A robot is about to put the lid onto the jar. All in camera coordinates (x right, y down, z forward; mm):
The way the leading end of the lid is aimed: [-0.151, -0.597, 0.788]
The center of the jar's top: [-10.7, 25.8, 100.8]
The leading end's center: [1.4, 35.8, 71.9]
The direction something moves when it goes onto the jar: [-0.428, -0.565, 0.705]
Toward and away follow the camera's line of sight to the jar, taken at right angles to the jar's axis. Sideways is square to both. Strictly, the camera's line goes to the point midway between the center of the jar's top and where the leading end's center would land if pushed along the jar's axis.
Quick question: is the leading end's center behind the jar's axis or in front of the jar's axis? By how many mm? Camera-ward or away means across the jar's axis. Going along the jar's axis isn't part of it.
In front, 10.3 mm
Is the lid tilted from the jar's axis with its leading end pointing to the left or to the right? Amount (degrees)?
Right, 16°
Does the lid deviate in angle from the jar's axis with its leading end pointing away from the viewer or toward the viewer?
Away
